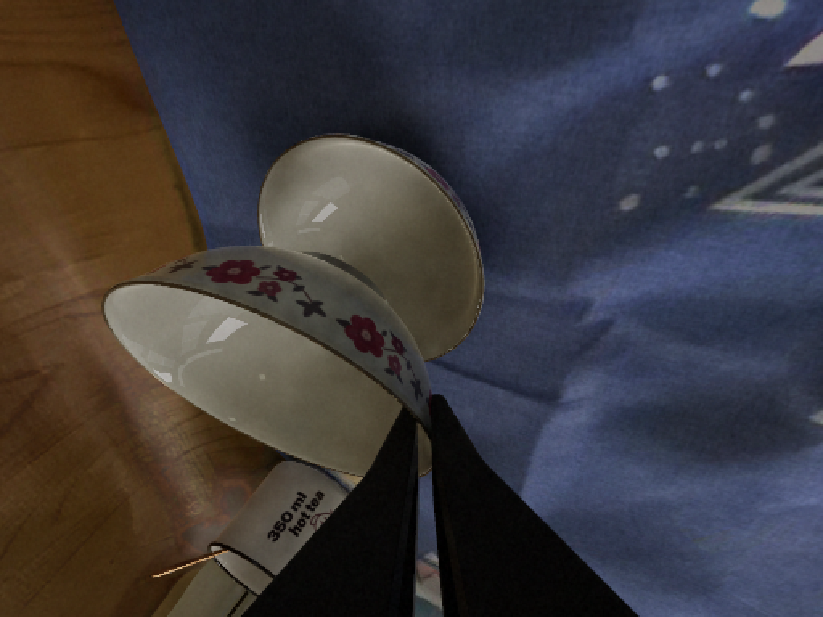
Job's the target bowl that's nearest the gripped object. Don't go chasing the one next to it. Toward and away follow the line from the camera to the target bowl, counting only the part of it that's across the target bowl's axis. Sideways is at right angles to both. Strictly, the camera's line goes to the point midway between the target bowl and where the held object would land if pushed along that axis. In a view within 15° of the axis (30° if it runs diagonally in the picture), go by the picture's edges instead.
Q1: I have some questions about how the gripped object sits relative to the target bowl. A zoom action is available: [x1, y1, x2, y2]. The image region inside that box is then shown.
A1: [200, 50, 630, 480]
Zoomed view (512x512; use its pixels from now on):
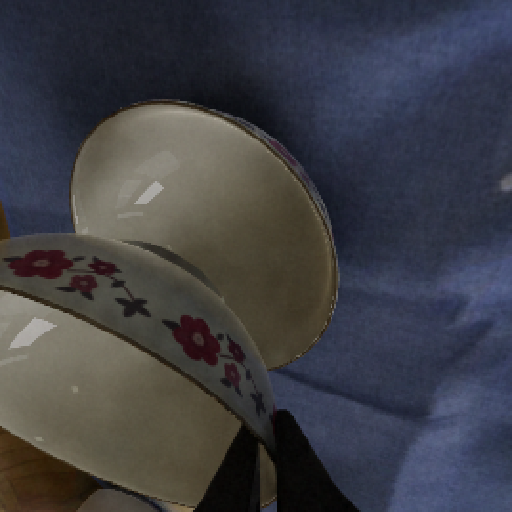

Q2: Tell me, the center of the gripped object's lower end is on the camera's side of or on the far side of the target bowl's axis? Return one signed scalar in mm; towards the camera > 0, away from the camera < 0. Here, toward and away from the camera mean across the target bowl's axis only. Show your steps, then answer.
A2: Leading end at (159, 293), target bowl at (192, 257)
Gap along the axis ≈ 24.0 mm
Pushed straight in, it lands at (203, 250)
Its miss has a component of 13.3 px towards the camera
Scale that way ≈ 2.41 px/mm
Offset = 13.3 / 2.41 = 5.5 mm
So: +5.5

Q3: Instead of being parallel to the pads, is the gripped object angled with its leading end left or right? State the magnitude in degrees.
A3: 19 degrees right

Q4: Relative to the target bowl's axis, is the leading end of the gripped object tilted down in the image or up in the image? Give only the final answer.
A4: up
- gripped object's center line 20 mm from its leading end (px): (123, 355)
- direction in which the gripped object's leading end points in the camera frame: [0.33, -0.75, 0.57]
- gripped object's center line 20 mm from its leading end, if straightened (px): (112, 339)
